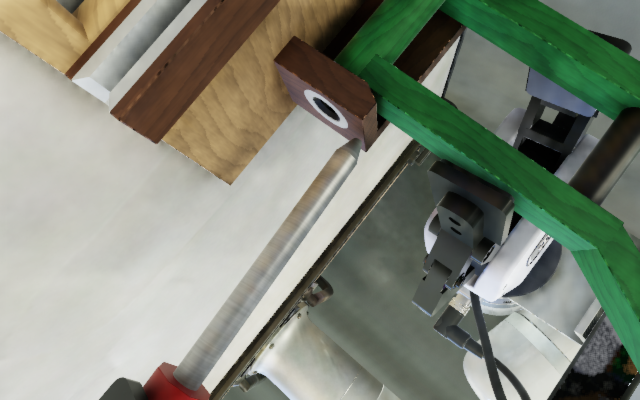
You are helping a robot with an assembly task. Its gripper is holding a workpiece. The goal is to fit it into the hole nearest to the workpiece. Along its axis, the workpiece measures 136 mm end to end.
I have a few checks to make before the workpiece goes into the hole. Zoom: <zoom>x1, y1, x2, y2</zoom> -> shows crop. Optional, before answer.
<zoom>280, 60, 440, 220</zoom>
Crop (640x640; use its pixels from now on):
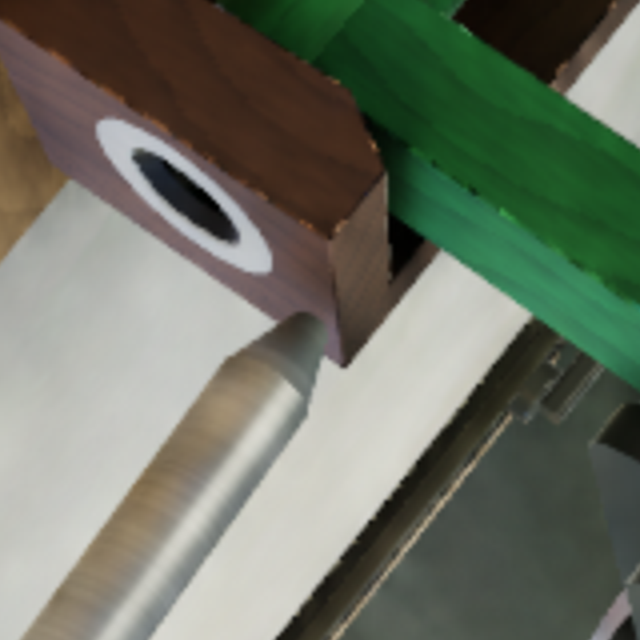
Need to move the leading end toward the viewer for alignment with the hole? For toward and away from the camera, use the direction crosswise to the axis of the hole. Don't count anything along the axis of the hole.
No
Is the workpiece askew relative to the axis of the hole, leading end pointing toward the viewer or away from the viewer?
Away
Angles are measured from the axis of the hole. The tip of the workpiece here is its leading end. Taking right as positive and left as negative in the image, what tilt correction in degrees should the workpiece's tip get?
3°
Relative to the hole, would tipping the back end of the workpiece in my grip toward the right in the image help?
No
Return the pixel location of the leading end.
(312, 322)
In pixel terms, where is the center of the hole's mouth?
(185, 196)
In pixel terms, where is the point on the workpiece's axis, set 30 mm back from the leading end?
(124, 585)
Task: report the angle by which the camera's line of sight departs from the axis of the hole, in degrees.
75°
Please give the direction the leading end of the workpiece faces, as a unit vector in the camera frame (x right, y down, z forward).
[0.56, -0.79, 0.24]
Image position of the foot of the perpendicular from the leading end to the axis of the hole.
(166, 220)
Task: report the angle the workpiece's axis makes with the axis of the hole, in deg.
11°
